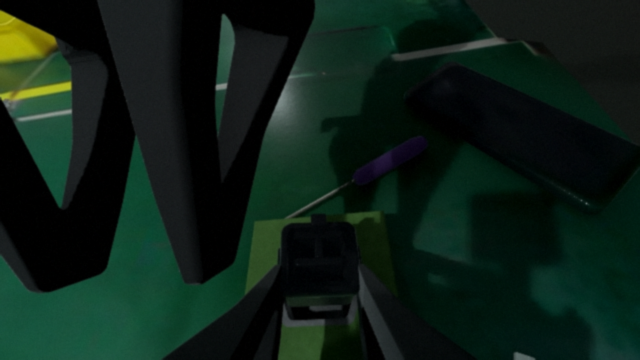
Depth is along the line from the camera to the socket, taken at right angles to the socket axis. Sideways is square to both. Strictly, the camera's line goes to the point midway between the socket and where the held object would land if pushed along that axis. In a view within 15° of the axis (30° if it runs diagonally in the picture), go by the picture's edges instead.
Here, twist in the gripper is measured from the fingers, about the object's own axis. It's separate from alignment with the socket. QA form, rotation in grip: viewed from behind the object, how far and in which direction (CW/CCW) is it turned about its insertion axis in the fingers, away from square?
2° CCW
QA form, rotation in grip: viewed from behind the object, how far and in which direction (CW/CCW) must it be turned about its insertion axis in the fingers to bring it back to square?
2° CW
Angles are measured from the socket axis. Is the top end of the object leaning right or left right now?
Right
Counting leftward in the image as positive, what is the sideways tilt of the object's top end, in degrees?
-9°
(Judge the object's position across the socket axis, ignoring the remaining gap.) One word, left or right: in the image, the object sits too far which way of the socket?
right
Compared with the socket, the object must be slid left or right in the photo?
Left
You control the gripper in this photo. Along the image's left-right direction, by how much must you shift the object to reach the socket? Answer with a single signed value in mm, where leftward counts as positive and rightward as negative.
+3.1 mm
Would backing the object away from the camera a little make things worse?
No
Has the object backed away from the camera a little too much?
No
